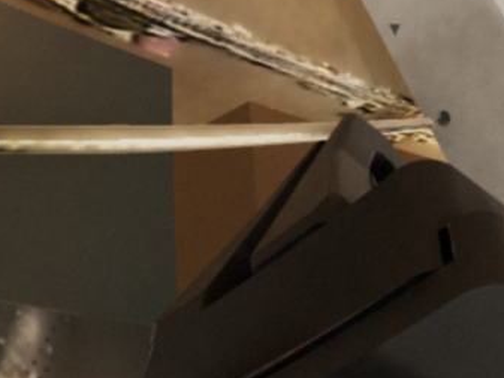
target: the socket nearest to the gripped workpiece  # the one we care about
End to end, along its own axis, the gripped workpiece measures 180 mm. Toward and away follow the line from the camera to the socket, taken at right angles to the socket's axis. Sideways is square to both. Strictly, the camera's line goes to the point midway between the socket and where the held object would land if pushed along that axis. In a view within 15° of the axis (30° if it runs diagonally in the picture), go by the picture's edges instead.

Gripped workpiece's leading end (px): (430, 123)

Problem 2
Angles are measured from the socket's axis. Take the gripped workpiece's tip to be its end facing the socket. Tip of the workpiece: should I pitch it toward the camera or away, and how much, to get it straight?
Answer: Away, 1.7°

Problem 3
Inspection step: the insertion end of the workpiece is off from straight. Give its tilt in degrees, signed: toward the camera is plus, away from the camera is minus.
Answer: 1.7°
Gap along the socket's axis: 7 mm
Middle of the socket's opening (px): (443, 118)
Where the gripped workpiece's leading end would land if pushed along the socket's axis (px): (444, 118)
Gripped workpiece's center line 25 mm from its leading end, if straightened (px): (378, 142)
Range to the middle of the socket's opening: 23.5 cm

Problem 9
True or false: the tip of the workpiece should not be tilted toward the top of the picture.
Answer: False

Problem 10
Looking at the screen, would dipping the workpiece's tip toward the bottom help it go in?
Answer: No
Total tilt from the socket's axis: 10.0 degrees
